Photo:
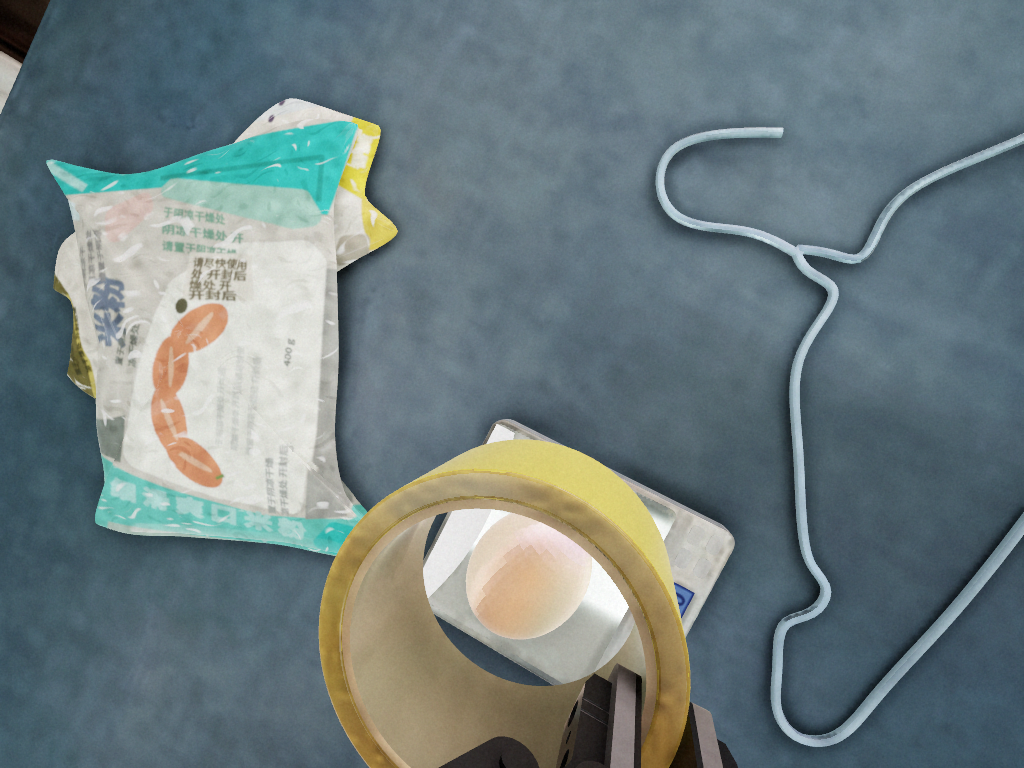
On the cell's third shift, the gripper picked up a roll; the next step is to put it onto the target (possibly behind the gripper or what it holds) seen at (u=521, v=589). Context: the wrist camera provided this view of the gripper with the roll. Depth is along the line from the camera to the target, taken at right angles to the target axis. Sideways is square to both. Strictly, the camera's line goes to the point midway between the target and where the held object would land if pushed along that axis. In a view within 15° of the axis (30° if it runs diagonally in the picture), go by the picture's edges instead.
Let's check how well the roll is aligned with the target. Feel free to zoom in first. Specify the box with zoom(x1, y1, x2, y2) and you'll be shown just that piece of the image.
zoom(260, 338, 690, 768)
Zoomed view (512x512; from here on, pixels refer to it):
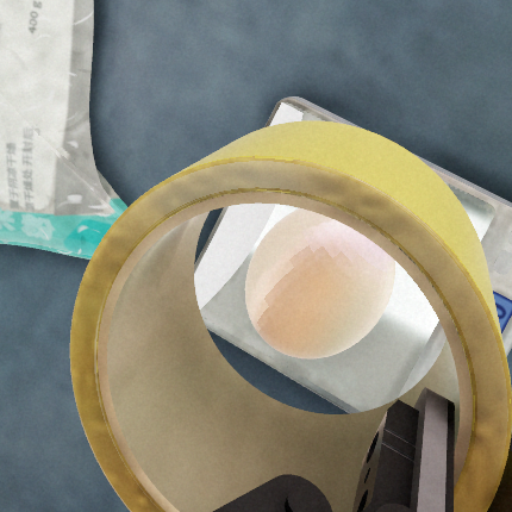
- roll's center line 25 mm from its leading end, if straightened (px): (303, 316)
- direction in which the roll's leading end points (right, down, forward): [0.22, -0.05, 0.97]
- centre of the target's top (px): (311, 299)
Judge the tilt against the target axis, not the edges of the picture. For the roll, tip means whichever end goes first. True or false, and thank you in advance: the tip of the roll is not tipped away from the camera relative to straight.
True
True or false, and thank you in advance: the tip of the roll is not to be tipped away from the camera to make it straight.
False
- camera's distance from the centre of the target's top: 21.0 cm
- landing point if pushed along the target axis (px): (322, 274)
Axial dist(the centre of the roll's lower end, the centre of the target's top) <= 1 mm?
no
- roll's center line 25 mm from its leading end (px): (299, 324)
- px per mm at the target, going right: 3.1
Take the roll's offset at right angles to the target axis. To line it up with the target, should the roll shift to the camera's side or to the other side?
the other side
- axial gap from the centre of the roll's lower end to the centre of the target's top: 10.5 mm
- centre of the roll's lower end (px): (317, 285)
